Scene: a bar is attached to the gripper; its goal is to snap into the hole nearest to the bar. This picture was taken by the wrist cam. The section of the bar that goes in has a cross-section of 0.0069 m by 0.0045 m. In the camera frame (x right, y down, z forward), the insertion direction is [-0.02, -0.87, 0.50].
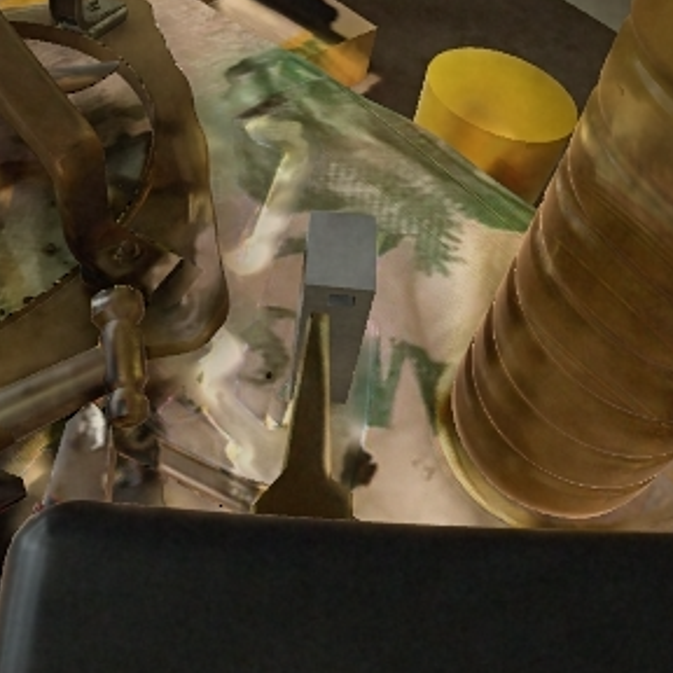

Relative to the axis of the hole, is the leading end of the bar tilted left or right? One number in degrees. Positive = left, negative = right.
-1
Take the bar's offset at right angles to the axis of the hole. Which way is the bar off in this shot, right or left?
It's off to the left.
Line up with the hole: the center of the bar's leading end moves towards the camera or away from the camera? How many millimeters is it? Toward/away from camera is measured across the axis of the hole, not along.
6.7 mm away
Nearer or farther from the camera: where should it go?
farther
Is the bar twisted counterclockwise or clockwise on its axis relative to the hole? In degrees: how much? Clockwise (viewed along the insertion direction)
Unclear from this view: somewhere between 31° clockwise and 8° counterclockwise. I'd look again from closer, or from another side.
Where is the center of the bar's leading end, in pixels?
x=318, y=316
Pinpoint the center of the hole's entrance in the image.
x=341, y=300
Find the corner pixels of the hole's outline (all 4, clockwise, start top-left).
x=329, y=293, x=356, y=296, x=353, y=307, x=327, y=305
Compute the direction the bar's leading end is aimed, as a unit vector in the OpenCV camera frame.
[0.00, -0.87, 0.49]
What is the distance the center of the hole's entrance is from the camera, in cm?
22.0 cm
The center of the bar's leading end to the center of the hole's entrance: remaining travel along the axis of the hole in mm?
11.4 mm
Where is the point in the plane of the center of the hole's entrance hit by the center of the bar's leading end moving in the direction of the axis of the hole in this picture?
x=319, y=285
